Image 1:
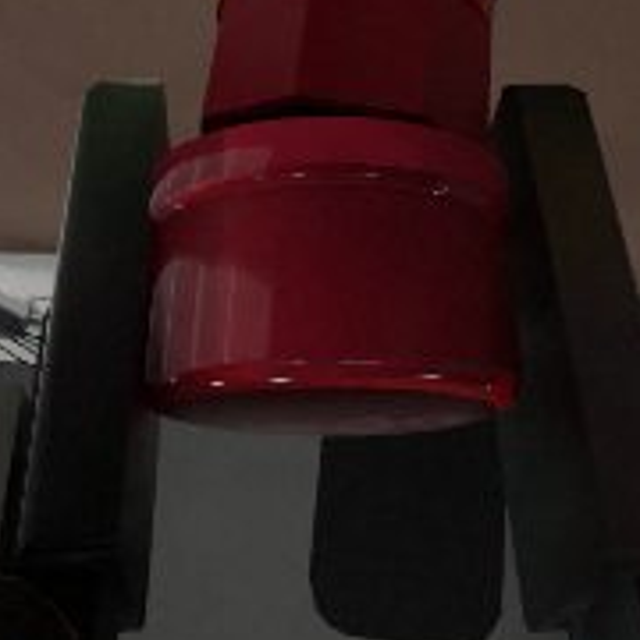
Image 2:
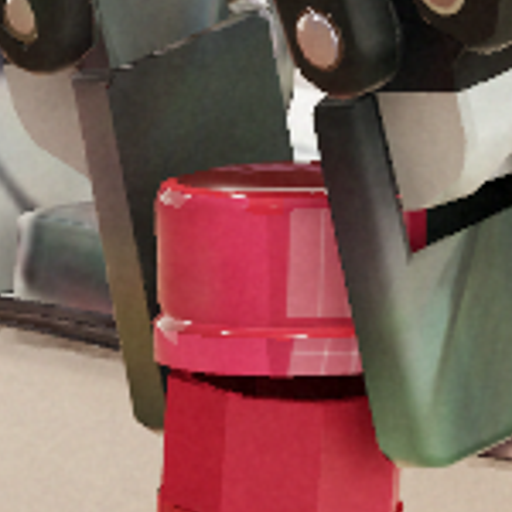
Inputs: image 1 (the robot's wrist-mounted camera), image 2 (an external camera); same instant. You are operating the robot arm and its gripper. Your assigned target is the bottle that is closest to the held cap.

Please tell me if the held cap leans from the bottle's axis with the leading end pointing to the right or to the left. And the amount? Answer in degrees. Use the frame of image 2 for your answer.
Right, 5°
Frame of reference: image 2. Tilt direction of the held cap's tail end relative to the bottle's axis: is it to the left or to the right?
Left
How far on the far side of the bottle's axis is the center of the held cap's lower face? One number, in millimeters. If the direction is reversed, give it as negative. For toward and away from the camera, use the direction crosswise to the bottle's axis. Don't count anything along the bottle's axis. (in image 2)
0.7
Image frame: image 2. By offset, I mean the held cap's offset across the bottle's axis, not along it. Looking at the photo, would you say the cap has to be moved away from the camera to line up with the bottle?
No
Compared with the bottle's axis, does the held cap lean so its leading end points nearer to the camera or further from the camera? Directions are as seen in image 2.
Nearer
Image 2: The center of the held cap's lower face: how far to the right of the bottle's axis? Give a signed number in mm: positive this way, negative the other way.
1.5
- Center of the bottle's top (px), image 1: (337, 162)
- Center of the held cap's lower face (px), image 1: (326, 191)
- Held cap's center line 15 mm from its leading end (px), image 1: (328, 381)
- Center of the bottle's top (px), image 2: (288, 375)
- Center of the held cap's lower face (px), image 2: (305, 354)
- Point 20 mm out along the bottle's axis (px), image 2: (301, 173)
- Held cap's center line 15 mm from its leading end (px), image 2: (302, 200)
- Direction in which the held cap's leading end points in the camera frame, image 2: [0.03, 0.99, 0.13]
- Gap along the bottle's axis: 2.0 mm
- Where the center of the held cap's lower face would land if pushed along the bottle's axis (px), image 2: (304, 374)
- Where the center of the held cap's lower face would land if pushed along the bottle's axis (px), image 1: (329, 168)
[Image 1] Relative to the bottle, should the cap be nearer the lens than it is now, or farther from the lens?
Nearer
